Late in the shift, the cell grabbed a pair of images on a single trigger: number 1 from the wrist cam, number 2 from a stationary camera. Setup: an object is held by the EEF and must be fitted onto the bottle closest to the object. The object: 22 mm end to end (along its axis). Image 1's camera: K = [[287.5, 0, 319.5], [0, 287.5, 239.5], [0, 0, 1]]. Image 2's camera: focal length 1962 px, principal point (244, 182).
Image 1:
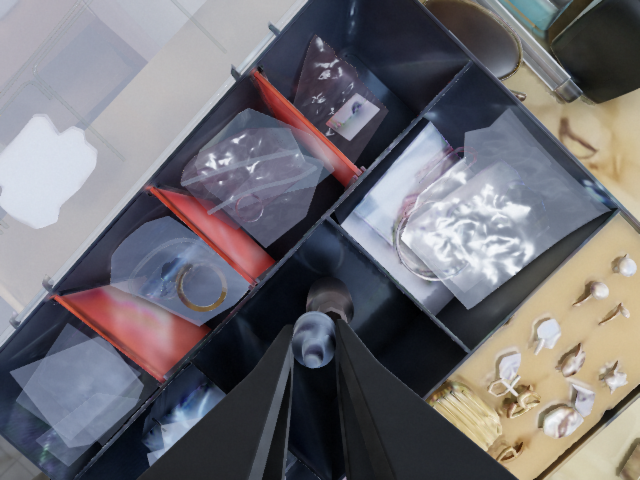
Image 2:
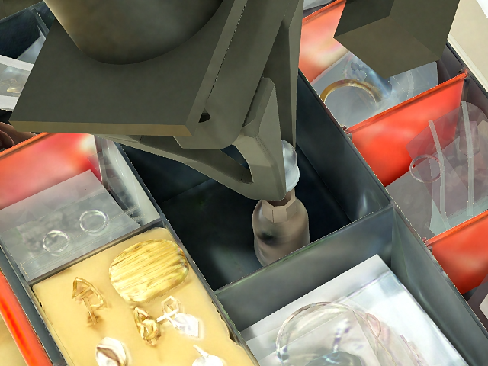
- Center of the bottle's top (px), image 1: (330, 323)
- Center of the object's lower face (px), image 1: (315, 332)
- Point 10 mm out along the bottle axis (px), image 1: (331, 333)
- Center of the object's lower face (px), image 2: (275, 176)
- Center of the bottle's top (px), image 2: (278, 195)
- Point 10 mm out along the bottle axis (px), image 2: (277, 179)
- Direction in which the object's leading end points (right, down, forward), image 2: [0.05, 0.54, 0.84]
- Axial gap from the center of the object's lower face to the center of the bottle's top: 2.2 mm
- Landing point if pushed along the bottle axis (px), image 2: (275, 179)
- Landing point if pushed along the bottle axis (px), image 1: (315, 330)
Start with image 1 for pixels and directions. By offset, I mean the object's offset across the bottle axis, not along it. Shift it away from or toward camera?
Toward
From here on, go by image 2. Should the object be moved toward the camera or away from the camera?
toward the camera
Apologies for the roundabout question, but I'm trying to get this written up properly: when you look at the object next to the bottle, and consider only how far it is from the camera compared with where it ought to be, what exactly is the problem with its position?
It's too far from the camera
